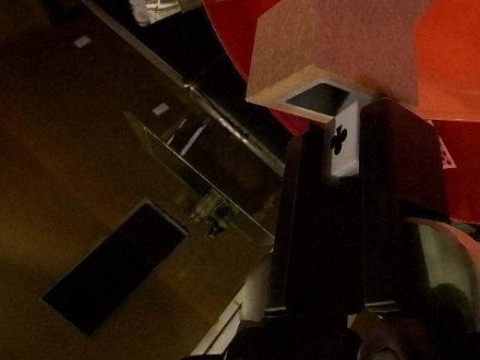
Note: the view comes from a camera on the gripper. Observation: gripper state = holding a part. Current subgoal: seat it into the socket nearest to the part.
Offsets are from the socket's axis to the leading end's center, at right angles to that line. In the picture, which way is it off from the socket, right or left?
right

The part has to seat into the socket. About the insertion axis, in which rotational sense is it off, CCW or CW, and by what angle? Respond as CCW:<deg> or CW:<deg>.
CCW:6

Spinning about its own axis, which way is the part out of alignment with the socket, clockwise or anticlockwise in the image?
It's out anticlockwise.

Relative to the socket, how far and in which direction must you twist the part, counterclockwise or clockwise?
Twist it 6° clockwise.

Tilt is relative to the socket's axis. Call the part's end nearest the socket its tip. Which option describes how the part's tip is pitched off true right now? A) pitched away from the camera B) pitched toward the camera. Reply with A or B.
A
